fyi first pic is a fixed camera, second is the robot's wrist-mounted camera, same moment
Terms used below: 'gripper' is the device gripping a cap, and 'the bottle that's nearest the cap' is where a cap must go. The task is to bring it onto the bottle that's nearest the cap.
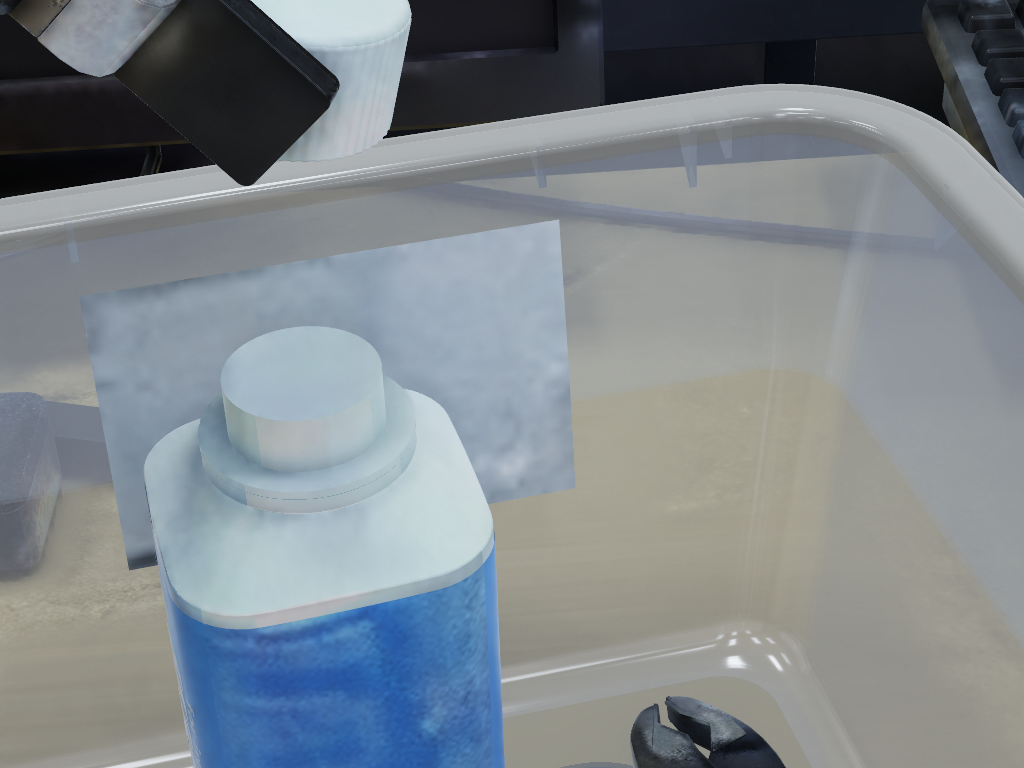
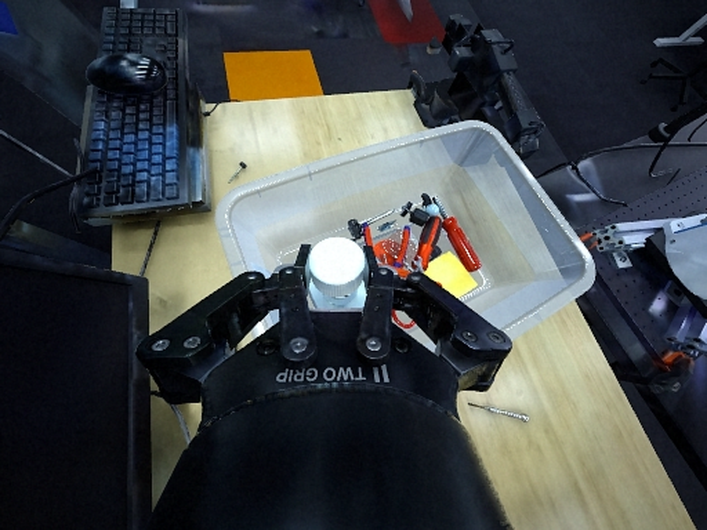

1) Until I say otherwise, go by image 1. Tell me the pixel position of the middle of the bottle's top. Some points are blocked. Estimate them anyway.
(301, 372)
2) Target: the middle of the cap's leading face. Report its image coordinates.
(267, 99)
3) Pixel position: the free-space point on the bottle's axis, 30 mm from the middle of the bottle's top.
(284, 225)
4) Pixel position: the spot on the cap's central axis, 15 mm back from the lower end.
(281, 15)
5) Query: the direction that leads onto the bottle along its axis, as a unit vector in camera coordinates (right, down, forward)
[0.03, 0.81, 0.59]
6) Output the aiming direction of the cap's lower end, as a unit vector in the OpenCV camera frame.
[-0.22, 0.81, 0.55]
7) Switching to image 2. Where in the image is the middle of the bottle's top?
(340, 284)
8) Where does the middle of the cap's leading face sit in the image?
(337, 273)
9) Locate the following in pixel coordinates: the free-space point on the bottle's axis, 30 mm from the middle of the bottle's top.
(342, 276)
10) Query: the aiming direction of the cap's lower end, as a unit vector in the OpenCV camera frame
[-0.03, 0.52, 0.86]
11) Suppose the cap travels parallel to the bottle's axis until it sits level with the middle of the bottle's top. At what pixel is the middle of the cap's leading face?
(334, 286)
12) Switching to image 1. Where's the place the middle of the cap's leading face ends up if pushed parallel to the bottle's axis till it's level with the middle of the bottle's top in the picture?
(295, 352)
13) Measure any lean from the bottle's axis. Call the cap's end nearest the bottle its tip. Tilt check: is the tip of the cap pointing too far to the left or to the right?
left
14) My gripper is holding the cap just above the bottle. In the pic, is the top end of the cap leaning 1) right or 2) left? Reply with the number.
1
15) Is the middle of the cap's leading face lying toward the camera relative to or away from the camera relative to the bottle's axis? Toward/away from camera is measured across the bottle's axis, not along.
Away
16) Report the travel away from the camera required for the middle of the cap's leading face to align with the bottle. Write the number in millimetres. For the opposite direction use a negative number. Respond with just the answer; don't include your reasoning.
-6.0
